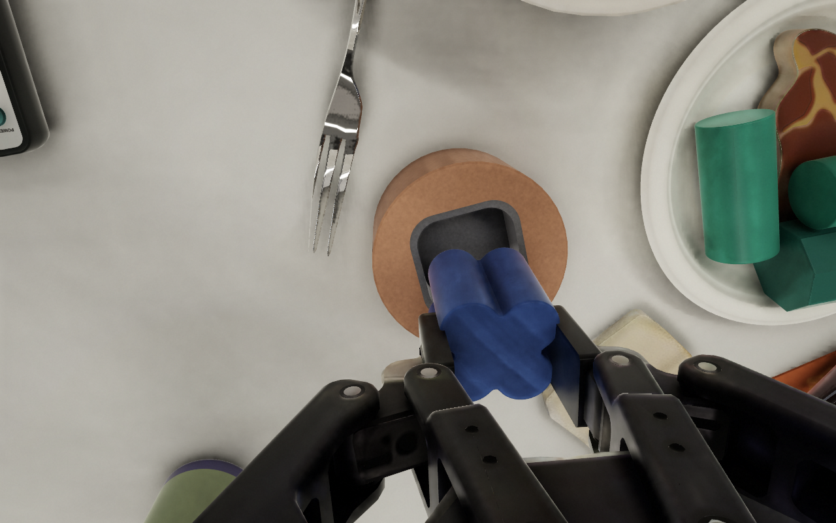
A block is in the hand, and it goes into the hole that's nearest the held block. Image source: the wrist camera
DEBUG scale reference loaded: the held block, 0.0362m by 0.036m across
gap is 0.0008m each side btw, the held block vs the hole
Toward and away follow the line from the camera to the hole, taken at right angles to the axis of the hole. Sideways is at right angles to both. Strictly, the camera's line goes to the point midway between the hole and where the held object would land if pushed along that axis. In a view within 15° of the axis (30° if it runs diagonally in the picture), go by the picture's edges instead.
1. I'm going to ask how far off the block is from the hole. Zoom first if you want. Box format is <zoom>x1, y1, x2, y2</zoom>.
<zoom>350, 180, 600, 430</zoom>
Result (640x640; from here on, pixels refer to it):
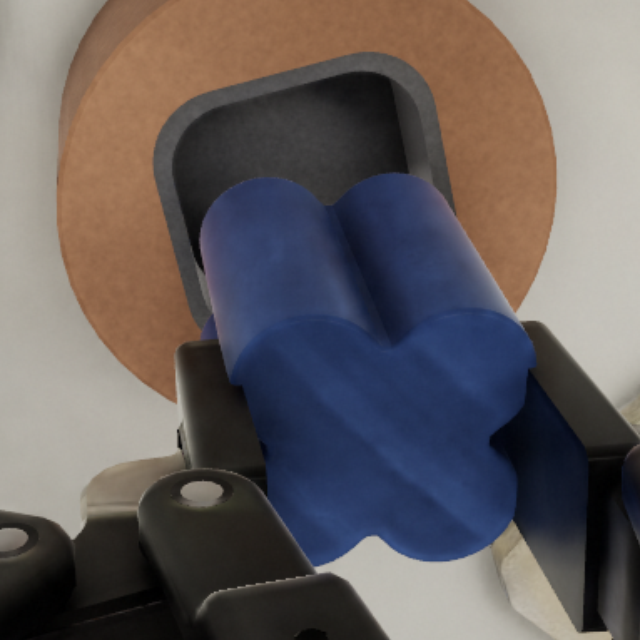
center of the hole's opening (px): x=310, y=208
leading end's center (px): x=322, y=287
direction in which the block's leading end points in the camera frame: [-0.08, -0.43, 0.90]
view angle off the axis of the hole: 21.3°
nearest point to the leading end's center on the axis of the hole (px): x=322, y=232
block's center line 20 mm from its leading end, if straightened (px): x=349, y=345
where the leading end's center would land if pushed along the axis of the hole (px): x=310, y=261
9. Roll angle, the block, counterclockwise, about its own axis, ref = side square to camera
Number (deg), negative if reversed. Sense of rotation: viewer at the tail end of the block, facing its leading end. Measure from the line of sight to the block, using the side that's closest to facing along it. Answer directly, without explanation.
-20.3
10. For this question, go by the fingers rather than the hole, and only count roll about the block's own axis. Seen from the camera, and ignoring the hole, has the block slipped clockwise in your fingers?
Yes
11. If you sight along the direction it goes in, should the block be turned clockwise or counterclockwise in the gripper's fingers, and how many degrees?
Counterclockwise, 1.8 degrees
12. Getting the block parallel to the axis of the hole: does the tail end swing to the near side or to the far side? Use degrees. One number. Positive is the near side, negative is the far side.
5.8
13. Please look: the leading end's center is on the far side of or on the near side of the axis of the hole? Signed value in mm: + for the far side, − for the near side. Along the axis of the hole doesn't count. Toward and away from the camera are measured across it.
7.7
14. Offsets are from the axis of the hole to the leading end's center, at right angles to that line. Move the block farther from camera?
No
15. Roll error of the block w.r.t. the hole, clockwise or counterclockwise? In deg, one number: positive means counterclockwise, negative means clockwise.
-13.6
